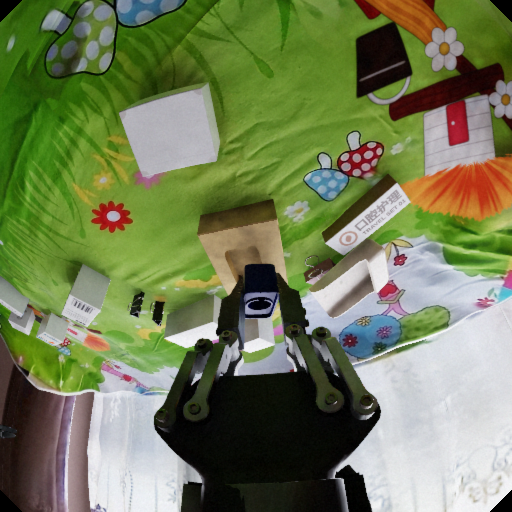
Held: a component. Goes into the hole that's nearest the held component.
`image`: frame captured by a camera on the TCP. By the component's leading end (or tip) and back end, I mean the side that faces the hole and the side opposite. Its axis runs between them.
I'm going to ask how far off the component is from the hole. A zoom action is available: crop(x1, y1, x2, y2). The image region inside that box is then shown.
crop(180, 220, 290, 330)
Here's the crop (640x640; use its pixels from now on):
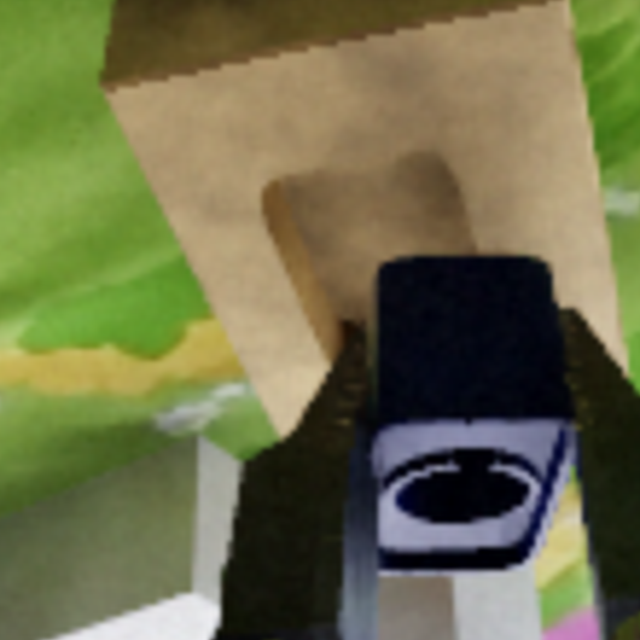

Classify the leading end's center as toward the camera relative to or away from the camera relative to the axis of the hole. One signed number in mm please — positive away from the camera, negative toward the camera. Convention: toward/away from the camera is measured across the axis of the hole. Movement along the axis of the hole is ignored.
-0.3

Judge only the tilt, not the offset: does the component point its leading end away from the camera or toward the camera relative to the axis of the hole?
Toward

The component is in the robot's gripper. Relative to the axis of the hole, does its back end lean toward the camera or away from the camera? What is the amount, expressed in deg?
6.3° away

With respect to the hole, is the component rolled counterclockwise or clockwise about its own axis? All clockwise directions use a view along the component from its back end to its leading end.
Clockwise

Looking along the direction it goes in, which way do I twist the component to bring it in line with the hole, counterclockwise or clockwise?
Twist it 15.1° counterclockwise.

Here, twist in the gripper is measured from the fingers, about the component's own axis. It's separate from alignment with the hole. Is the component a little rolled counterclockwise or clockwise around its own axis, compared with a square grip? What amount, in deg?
10.5° clockwise

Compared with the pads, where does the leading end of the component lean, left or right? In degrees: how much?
0.2° left

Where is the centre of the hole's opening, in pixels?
(388, 282)

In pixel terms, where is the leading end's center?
(450, 342)

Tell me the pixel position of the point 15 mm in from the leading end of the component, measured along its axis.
(457, 440)

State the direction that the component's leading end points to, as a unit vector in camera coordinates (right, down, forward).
[-0.06, -0.80, 0.59]

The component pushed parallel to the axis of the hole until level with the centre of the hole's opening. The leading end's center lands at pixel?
(444, 277)
